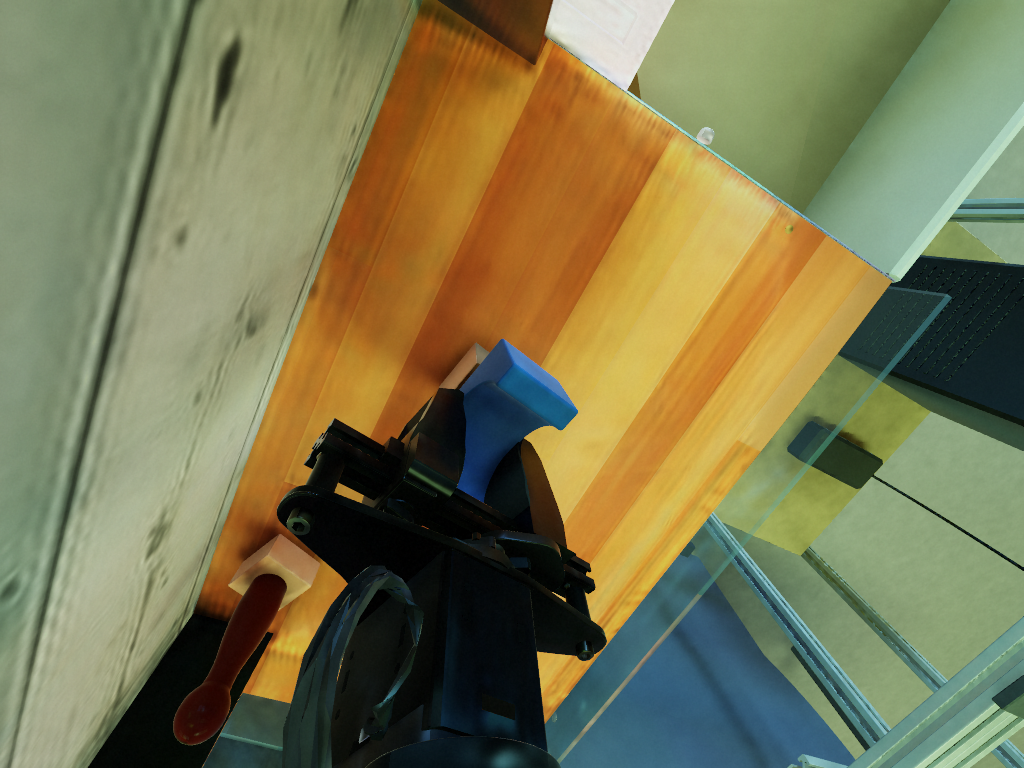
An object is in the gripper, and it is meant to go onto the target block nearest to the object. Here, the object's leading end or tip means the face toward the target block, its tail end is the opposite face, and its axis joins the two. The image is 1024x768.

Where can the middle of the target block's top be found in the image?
[481, 407]
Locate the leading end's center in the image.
[482, 416]
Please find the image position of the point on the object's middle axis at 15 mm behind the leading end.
[487, 434]
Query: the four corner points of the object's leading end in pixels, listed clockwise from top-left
[501, 336], [558, 380], [465, 485], [407, 451]
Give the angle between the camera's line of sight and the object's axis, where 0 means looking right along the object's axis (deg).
28°
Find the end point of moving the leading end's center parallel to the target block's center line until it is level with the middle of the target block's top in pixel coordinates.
[481, 403]
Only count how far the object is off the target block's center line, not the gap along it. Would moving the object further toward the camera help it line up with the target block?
No
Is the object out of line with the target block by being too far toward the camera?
Yes
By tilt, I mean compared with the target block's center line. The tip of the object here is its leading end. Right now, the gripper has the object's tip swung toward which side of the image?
Left
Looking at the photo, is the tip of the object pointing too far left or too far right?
It's pointing too far left.
